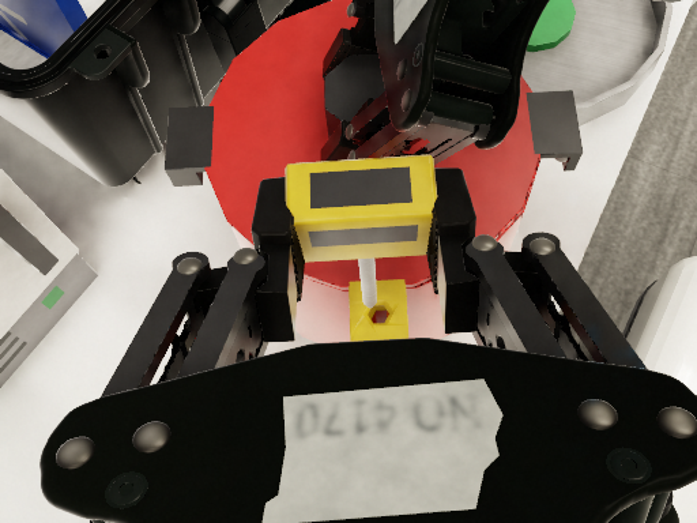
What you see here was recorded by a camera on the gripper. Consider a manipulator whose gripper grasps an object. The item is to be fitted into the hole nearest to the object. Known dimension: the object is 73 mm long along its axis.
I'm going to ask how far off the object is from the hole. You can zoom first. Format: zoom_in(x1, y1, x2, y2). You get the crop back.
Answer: zoom_in(290, 260, 430, 400)
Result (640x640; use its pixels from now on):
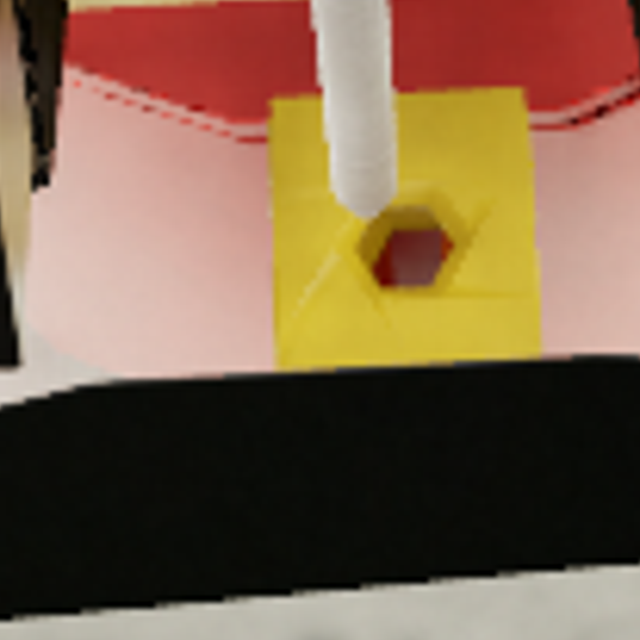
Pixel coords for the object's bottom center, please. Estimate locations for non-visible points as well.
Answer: (367,209)
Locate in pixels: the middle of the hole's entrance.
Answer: (403,240)
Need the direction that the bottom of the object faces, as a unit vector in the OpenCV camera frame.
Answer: [0.05, 0.37, 0.93]
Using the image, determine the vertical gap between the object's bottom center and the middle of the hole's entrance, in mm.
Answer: 17 mm
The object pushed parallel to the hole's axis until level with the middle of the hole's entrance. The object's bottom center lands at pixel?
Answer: (372,289)
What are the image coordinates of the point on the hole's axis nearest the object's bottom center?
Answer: (400,157)
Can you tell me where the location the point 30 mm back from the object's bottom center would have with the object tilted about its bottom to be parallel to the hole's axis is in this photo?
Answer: (357,32)
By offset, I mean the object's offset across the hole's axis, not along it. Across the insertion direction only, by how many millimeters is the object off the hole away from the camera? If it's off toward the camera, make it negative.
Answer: -3 mm
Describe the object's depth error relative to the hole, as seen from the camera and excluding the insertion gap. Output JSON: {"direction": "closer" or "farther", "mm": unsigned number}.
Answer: {"direction": "closer", "mm": 3}
